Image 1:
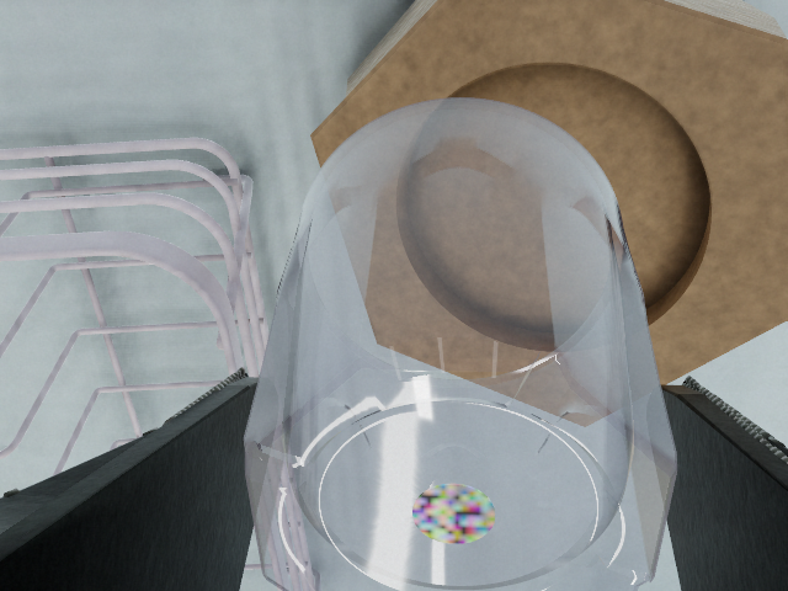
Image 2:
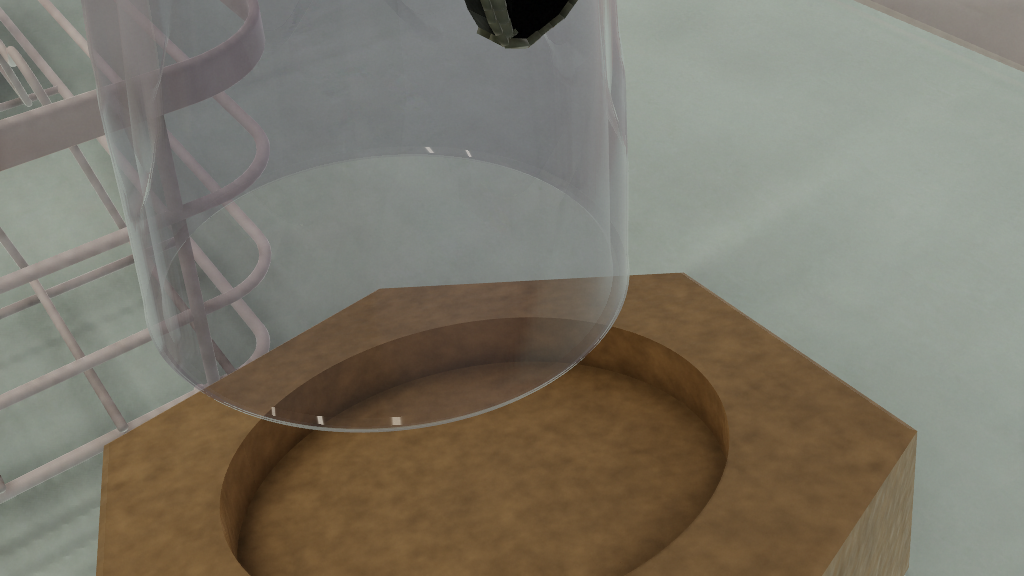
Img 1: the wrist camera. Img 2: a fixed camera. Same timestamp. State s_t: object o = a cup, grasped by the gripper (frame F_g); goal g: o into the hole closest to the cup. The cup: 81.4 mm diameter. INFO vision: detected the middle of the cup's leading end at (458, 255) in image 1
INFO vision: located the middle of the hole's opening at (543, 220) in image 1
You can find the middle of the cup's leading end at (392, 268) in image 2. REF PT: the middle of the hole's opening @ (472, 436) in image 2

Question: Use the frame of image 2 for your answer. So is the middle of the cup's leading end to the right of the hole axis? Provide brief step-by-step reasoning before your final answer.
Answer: Leading end at (392, 268), hole at (472, 436)
Gap along the axis ≈ 26.8 mm
Pushed straight in, it lands at (420, 398)
Its miss has a component of 44.5 px left
Scale that way ≈ 5.63 px/mm
Offset = 44.5 / 5.63 = 7.9 mm
Answer: No
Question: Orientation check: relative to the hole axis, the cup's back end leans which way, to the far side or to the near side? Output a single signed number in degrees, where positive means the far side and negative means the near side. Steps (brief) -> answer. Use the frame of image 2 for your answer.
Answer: If it were straight, the cup would be seen about 67° from end-on
It's seen about 55° from end-on
Its back end leans 67 - 55 = 12° to the near side, so its leading end points to the far side
Answer: -12
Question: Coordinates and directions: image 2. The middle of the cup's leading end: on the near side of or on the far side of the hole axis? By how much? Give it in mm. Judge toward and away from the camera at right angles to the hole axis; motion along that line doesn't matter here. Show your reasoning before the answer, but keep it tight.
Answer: Image 2: leading end at (392, 268), hole at (472, 436)
Image 1: leading end at (458, 255), hole at (543, 220)
Let g be the gap along the axis, d the offset away from image 2's camera, and s the offset to the right in image 2
s ≈ -7.9 mm
In image 2 it looks 30.9 mm out along the axis: 0.83 g + 0.56 d + 0.02 s = 30.9
In image 1 it looks -17.0 mm across the axis (right is positive): -0.98 d + 0.2 s = -17.0
Solving: g = 26.8 mm, d = 15.7 mm
Answer: Far side, 15.7 mm
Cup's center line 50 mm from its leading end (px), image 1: (455, 371)
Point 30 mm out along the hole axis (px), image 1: (525, 269)
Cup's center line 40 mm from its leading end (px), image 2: (370, 47)
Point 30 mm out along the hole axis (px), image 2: (443, 278)
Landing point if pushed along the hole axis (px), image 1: (480, 214)
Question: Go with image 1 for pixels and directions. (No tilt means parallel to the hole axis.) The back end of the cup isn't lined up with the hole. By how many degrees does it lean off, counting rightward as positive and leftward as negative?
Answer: +13°
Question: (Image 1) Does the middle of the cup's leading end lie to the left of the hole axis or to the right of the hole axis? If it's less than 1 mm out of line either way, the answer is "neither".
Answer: Left
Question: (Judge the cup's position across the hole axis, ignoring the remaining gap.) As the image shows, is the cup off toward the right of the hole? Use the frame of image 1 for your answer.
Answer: No
